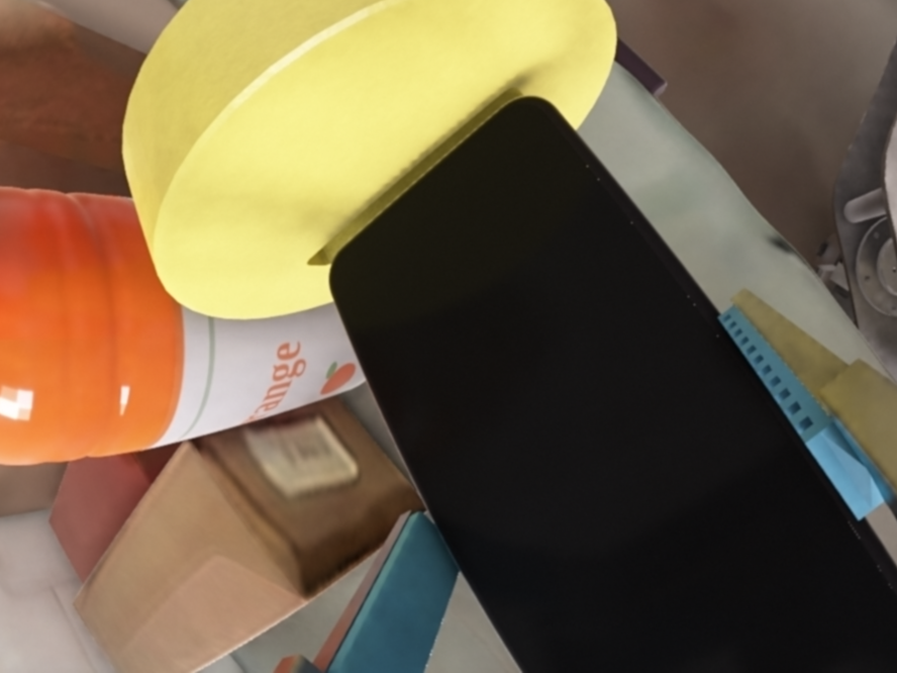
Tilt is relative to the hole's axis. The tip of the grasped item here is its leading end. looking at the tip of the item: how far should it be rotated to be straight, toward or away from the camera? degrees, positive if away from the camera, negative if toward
-13.7°
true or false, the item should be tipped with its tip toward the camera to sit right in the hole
true
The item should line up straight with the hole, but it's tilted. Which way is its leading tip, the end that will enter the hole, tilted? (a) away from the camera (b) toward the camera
a
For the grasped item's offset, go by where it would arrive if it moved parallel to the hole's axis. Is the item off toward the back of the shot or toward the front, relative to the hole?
Toward the front
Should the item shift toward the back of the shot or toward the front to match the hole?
Toward the back
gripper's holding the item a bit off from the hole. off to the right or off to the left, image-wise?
to the right
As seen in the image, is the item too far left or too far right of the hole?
Too far right
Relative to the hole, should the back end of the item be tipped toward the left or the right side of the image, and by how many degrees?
Toward the right side, 3.2 degrees
